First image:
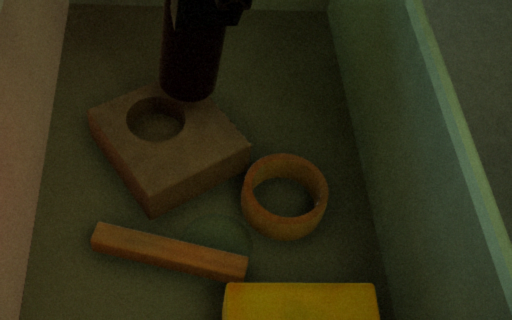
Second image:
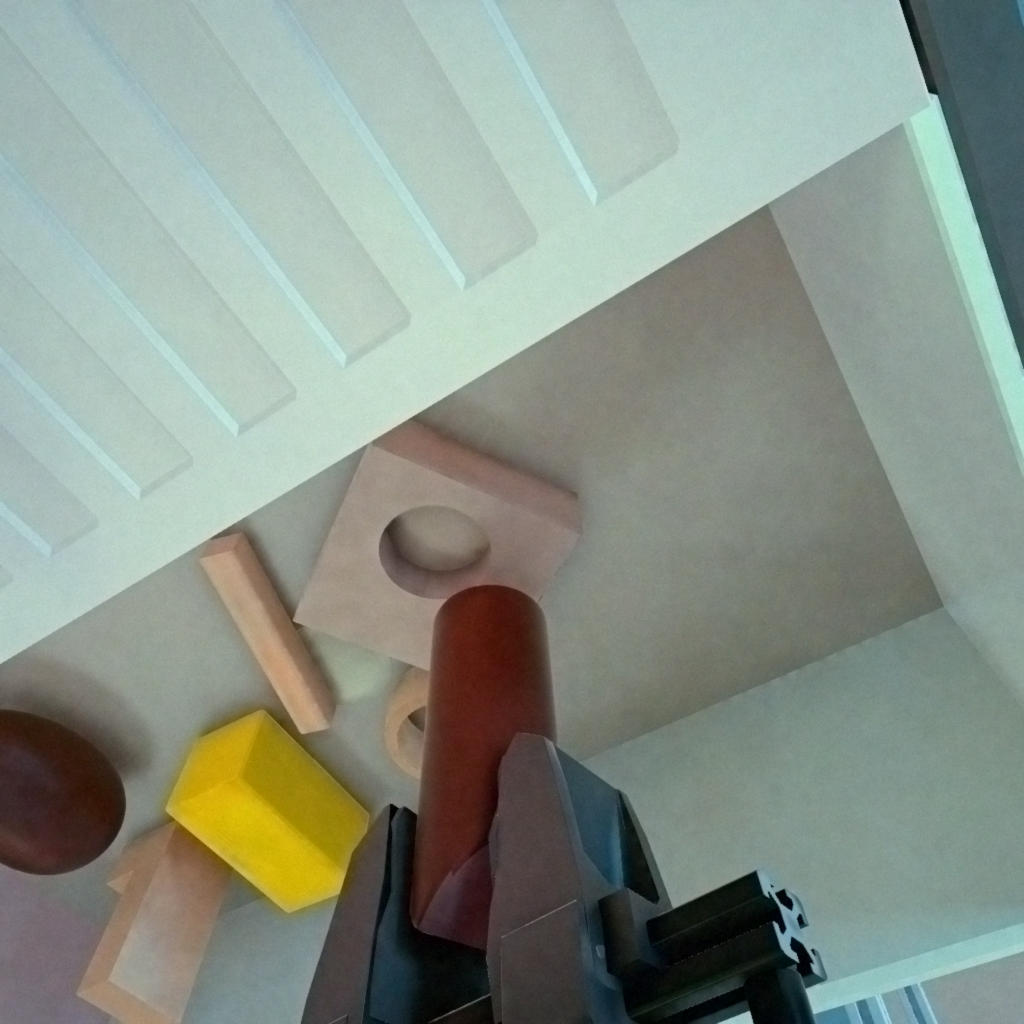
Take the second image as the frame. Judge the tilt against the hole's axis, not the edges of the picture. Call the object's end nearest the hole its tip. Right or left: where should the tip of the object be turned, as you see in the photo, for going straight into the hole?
right
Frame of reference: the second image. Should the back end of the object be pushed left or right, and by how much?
Left, 2°
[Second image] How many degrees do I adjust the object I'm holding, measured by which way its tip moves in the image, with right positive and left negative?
2°
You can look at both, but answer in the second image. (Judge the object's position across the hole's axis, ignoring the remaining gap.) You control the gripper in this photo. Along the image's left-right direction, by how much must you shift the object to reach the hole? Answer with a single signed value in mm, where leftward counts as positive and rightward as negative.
+15 mm
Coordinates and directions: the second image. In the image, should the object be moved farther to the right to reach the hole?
No
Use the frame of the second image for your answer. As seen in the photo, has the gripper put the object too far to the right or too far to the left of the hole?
It has put it too far to the right.
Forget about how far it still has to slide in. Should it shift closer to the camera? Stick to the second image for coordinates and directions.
Yes
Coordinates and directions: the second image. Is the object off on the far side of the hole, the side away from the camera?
Yes
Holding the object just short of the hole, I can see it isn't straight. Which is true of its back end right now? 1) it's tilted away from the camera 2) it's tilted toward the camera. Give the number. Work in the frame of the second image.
1
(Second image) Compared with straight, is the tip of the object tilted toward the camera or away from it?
The tip is tilted 4° toward the camera.
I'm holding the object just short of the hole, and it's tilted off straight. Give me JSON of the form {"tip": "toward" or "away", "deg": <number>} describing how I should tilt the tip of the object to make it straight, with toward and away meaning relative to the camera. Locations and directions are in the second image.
{"tip": "away", "deg": 4}
